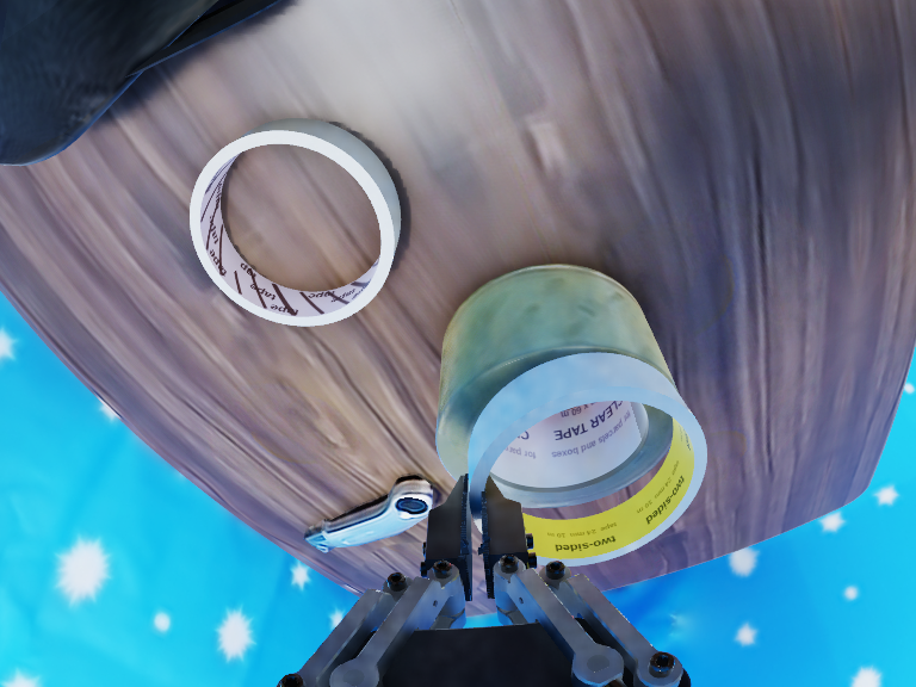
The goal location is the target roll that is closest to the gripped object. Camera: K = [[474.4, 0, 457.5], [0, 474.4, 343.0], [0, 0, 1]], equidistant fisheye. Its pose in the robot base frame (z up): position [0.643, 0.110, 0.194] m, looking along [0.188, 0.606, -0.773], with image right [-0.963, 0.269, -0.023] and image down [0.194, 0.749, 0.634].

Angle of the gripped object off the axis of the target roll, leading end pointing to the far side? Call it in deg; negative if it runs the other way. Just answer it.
12

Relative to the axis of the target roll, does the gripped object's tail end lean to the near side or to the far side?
near side

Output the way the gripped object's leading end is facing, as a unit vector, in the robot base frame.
[0.08, 0.21, -0.97]

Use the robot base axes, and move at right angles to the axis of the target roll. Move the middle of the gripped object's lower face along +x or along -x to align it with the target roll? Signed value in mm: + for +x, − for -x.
7.5

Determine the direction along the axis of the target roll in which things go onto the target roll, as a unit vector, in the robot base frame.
[0.00, 0.00, -1.00]

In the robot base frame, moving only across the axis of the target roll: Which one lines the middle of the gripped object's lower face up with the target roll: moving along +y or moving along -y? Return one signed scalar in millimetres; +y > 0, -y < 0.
11.2

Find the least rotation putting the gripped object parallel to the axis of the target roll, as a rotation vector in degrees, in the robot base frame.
[-12, 5, 0]

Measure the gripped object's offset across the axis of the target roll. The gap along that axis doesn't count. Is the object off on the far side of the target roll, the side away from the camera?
No

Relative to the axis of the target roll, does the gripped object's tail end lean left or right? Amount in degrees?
5 degrees right

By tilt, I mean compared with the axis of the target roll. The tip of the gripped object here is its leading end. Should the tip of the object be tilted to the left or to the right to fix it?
The tip should be tilted to the right.
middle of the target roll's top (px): (562, 444)
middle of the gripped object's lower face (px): (580, 452)
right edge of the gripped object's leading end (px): (684, 424)
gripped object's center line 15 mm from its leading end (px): (588, 476)
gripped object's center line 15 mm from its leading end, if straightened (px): (586, 481)
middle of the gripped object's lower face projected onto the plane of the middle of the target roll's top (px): (575, 426)
